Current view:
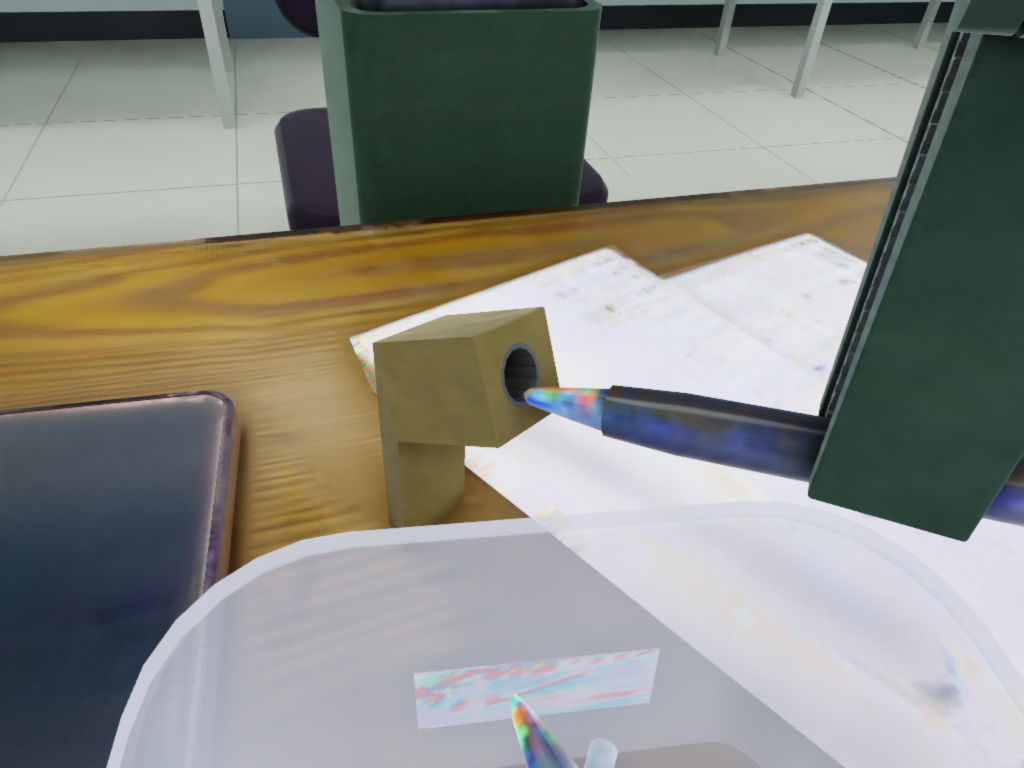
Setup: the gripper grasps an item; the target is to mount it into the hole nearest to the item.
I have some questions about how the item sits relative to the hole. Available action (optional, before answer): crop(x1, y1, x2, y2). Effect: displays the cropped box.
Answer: crop(470, 290, 700, 520)
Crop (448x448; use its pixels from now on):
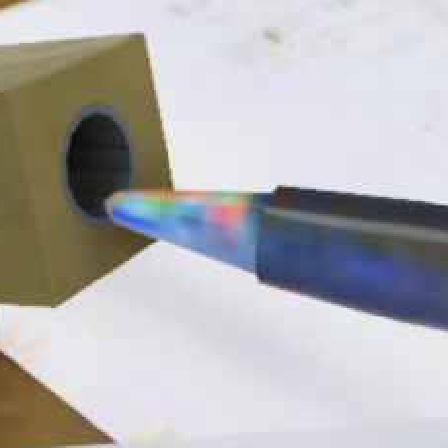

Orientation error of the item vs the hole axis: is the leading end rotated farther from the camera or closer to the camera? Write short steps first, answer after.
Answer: If it were straight, the item would be seen about 53° from end-on
It's seen about 69° from end-on
Its back end leans 69 - 53 = 16° farther from the camera, so its leading end points closer to the camera
Answer: closer

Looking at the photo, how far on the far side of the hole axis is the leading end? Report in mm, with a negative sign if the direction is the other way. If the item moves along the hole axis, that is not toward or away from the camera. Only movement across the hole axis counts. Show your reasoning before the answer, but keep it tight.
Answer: Leading end at (105, 203), hole at (99, 165)
Gap along the axis ≈ 1.4 mm
Pushed straight in, it lands at (94, 203)
Its miss has a component of 5.2 px closer to the camera
Scale that way ≈ 5.6 px/mm
Offset = 5.2 / 5.6 = 0.9 mm
Answer: -0.9

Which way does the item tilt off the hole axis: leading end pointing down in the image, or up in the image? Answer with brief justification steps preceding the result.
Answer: Leading end at (105, 203)
30 mm back along its center line: (385, 255)
If it were straight, that would be at (363, 204)
The difference has a component of 53.5 px down in the image
At about 10.44 px/mm, that's 53.5 / 10.44 = 5.1 mm
Its back end leans asin(5.1 / 30) = 10° that way, so its leading end points up in the image
Answer: up

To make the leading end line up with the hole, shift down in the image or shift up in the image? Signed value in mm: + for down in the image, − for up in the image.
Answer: -4.1

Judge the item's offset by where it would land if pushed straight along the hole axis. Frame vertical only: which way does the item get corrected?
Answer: Toward the top

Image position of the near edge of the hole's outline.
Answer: (66, 165)

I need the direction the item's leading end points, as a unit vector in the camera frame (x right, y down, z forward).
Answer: [-0.91, -0.16, 0.38]

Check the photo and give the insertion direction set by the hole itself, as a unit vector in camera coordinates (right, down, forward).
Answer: [-0.79, 0.01, 0.61]
